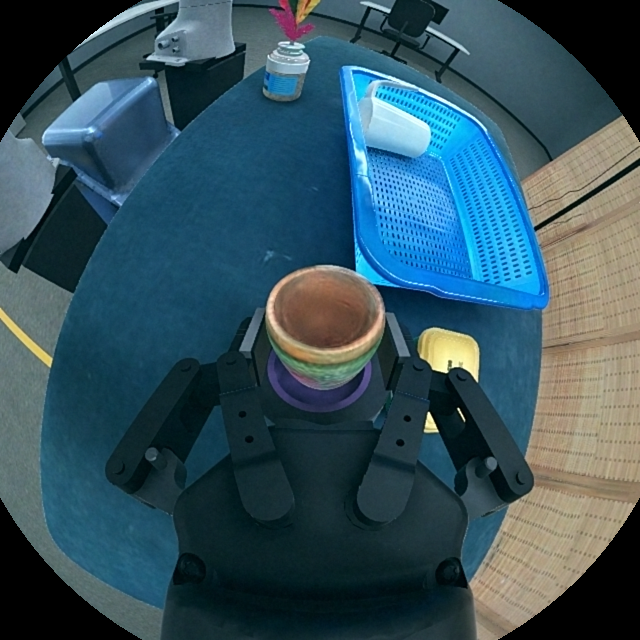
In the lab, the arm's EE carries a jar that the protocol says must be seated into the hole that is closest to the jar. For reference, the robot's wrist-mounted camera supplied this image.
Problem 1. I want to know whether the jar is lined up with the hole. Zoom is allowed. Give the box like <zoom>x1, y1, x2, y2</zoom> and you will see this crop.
<zoom>230, 280, 410, 460</zoom>
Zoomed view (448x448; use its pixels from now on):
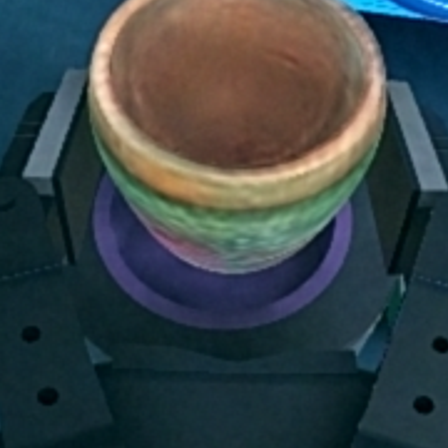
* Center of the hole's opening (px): (223, 208)
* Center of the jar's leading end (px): (233, 194)
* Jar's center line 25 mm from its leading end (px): (235, 138)
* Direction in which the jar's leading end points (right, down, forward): [-0.01, 0.62, 0.78]
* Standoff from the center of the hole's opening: 7.2 mm
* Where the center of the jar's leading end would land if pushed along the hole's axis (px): (232, 209)
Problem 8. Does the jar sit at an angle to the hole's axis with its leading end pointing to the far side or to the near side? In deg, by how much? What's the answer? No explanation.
5 degrees to the far side
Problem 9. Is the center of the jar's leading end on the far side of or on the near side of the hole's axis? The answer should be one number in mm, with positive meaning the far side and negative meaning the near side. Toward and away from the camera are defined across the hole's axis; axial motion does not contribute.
-0.3
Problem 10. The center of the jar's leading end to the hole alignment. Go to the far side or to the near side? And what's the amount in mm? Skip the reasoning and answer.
0.3 mm to the far side
